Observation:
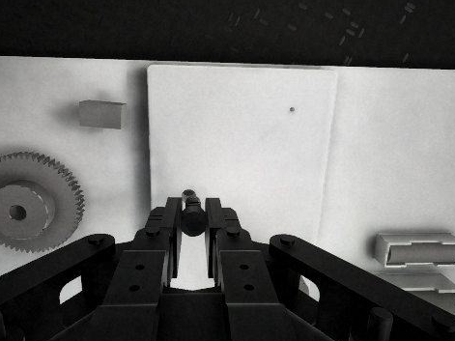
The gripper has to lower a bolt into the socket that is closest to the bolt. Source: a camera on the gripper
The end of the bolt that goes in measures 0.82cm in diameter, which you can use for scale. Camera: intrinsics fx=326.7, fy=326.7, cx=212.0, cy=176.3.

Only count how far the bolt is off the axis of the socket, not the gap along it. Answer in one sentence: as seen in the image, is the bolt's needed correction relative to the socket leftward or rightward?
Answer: Its needed correction is leftward.
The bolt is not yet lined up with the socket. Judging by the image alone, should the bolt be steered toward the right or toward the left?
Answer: Toward the left
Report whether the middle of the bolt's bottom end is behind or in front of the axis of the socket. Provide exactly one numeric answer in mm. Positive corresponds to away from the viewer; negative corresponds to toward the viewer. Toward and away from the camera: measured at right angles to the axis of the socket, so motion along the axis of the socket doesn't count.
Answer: -3.3
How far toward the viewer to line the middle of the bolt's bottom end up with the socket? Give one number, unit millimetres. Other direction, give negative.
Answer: -3.3
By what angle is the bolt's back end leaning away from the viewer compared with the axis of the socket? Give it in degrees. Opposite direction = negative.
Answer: -0.4
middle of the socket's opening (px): [188, 196]
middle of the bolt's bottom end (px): [193, 202]
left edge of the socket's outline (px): [181, 196]
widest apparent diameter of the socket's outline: 15 px
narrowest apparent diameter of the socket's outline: 14 px
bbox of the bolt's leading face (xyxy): [185, 195, 200, 209]
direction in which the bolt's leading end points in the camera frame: [-0.06, -0.28, 0.96]
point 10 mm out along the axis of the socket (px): [188, 202]
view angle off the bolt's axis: 20.8°
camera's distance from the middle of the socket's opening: 19.8 cm
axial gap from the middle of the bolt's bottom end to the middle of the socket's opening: 18.5 mm
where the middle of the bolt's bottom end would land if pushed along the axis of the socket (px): [192, 191]
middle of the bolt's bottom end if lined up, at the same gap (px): [188, 208]
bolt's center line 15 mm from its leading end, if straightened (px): [193, 213]
